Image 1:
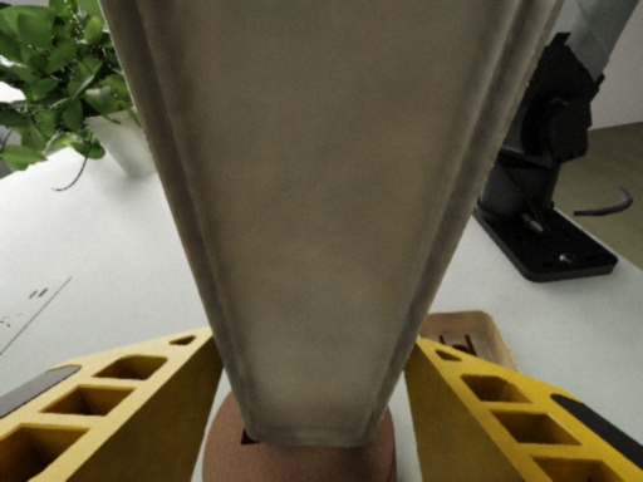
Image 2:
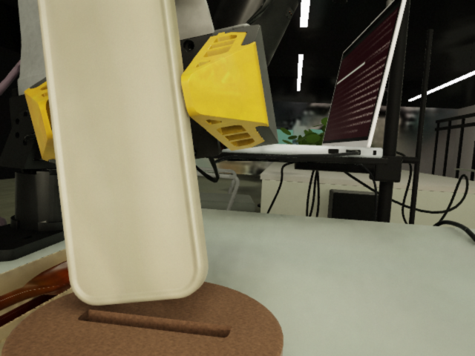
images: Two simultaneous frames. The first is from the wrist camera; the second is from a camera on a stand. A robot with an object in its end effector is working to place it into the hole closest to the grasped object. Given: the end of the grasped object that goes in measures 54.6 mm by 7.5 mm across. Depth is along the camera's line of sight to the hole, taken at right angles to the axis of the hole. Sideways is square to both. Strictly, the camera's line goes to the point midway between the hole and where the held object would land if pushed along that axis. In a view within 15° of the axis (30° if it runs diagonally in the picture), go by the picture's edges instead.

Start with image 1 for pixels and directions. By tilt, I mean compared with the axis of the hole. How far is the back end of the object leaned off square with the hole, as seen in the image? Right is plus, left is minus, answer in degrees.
7.9°
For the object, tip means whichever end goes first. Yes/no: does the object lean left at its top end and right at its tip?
no
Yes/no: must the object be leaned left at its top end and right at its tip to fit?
yes
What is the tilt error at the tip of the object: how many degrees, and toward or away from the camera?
9.9° away from the camera
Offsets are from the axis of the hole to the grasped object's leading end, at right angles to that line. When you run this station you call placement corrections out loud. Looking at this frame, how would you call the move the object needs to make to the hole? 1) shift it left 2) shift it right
1
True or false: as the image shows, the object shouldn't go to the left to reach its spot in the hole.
False
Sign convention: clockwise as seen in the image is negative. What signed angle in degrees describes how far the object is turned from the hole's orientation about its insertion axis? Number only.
-2.8
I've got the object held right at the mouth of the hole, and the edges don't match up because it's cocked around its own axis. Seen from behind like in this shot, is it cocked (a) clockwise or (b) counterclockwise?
a
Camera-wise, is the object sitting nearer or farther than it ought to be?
nearer
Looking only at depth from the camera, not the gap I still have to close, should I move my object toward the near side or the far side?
Toward the far side.
